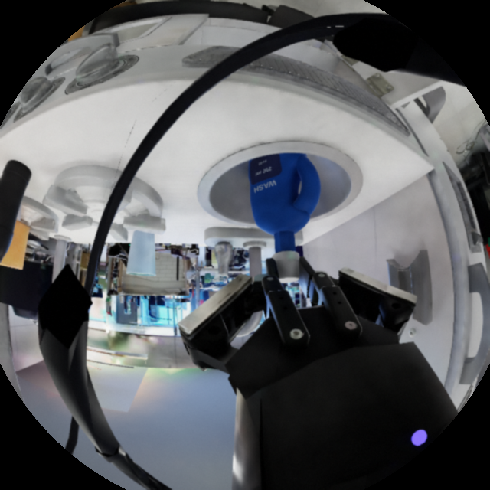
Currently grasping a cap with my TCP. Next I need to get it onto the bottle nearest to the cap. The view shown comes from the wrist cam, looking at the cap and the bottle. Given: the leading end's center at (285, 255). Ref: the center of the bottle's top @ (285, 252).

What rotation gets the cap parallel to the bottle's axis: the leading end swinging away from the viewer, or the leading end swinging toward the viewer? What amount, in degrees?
Toward, 10 deg
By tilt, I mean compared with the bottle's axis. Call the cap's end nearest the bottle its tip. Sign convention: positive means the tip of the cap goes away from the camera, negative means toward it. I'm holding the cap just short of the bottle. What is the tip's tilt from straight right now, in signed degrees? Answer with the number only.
10
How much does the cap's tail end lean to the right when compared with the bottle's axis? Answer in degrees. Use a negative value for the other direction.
1
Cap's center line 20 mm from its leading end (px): (287, 277)
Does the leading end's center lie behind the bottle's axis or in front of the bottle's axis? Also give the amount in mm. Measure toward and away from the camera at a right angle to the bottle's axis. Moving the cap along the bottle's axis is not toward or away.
Hard to tell from this view: somewhere between 9 mm in front and 11 mm behind. I'd look again from closer, or from another side.
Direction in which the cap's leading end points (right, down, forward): [-0.01, -0.92, 0.40]
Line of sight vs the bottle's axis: 79 deg
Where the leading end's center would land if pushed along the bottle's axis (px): (285, 252)
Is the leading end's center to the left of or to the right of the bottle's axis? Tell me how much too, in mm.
0 mm
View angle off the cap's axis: 70 deg
